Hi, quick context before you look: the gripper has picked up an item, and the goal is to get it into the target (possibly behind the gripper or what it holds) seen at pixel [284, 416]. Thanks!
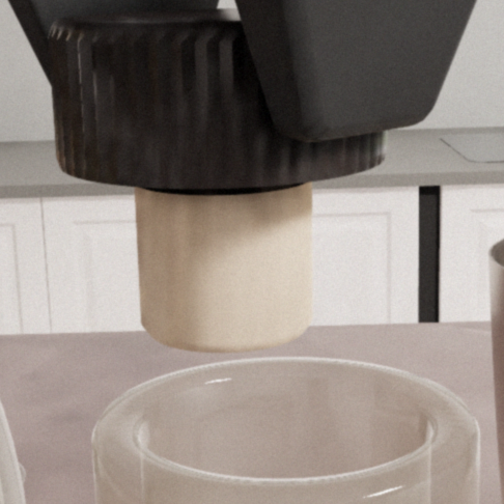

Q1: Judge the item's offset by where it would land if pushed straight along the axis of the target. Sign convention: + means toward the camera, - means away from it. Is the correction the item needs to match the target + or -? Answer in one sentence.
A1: The correction is +.
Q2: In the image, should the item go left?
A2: No
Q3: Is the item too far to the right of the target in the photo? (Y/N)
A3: N
